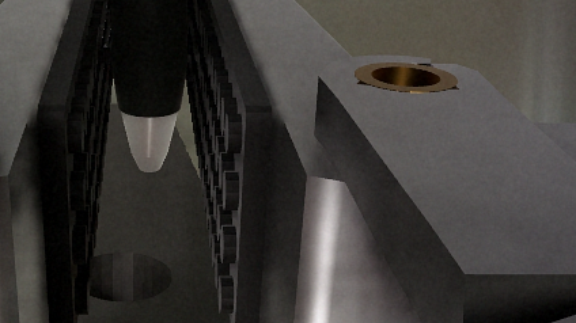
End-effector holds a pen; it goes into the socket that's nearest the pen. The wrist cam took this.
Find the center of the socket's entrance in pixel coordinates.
(122, 275)
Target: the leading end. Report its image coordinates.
(149, 168)
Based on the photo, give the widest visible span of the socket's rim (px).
100
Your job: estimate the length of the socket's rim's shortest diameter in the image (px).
49
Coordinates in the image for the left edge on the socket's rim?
(72, 275)
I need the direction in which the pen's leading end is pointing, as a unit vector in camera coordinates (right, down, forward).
[-0.01, 0.90, 0.43]
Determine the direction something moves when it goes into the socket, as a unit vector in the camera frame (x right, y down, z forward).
[-0.03, 0.90, 0.44]
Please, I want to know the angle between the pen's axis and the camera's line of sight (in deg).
68.1
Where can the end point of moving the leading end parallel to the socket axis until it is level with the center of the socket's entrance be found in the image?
(147, 268)
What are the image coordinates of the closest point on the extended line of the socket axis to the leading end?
(123, 174)
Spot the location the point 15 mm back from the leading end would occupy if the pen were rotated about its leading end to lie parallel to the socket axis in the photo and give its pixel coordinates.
(151, 76)
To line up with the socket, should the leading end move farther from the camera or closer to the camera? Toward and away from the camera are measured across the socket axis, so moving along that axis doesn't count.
Closer
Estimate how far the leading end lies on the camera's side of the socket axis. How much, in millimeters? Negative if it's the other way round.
-2.5
